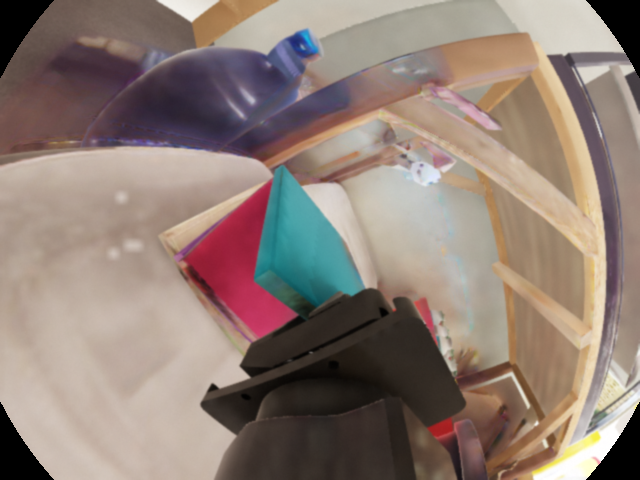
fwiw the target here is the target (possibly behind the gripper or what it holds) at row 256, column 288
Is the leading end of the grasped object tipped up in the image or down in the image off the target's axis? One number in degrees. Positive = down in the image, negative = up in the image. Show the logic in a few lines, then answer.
Leading end at [320, 256]
10 mm back along its center line: [328, 250]
If it were straight, that would be at [329, 253]
The difference has a component of 2.4 px up in the image
At about 1.02 px/mm, that's 2.4 / 1.02 = 2.4 mm
Its tail end leans asin(2.4 / 10) = 14° that way, so its leading end points down in the image
So: 14
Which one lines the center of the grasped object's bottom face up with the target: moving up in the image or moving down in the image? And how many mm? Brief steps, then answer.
Leading end at [320, 256], target at [288, 256]
Gap along the axis ≈ 33.0 mm
Pushed straight on, it lands at [291, 265]
Its miss has a component of 8.8 px down in the image
Scale that way ≈ 0.96 px/mm
Offset = 8.8 / 0.96 = 9.2 mm
So: up, 9.2 mm
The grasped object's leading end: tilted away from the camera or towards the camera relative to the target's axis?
towards
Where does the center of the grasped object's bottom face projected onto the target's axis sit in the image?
[317, 247]
